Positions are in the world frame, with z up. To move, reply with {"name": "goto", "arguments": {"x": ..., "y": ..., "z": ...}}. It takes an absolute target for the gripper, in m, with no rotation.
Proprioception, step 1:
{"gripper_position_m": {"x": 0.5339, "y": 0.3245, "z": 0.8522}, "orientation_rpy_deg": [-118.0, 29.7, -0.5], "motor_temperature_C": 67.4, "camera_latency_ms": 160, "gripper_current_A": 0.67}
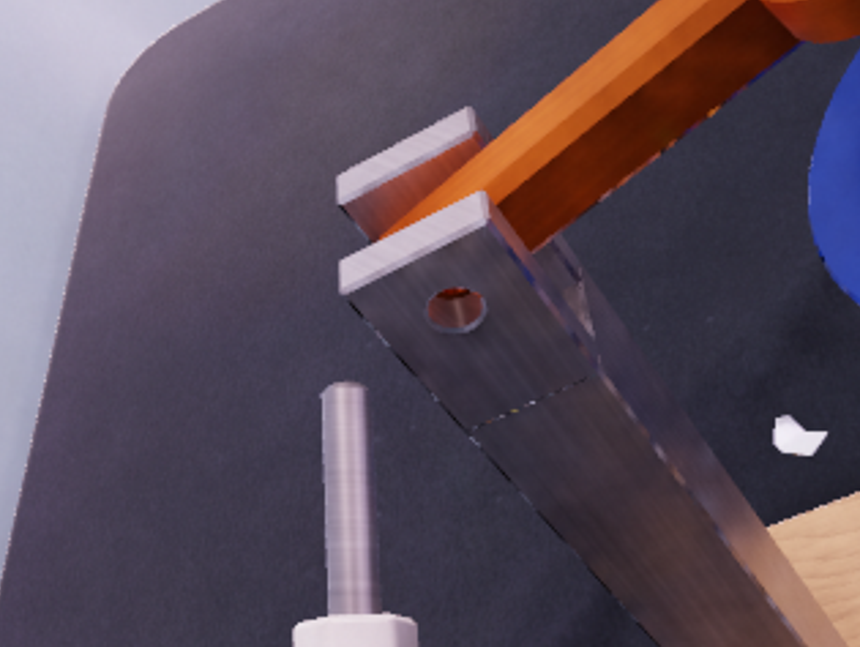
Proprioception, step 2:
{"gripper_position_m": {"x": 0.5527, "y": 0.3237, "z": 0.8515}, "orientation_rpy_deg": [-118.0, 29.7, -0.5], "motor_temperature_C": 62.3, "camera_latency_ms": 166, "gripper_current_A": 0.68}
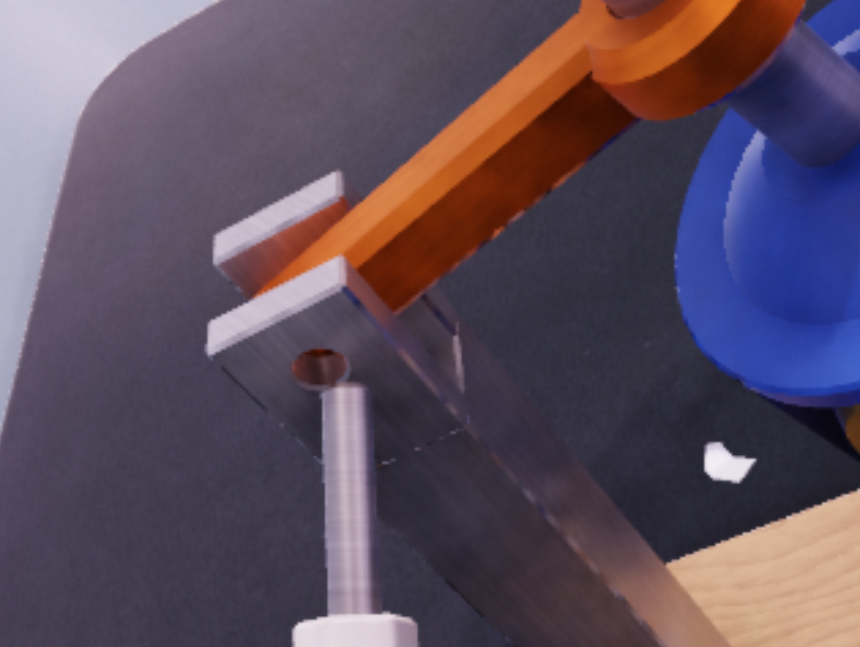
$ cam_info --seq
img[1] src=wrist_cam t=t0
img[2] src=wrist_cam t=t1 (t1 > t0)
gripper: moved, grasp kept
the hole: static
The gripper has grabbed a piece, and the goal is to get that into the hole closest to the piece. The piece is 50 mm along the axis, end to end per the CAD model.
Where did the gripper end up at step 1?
{"x": 0.5339, "y": 0.3245, "z": 0.8522}
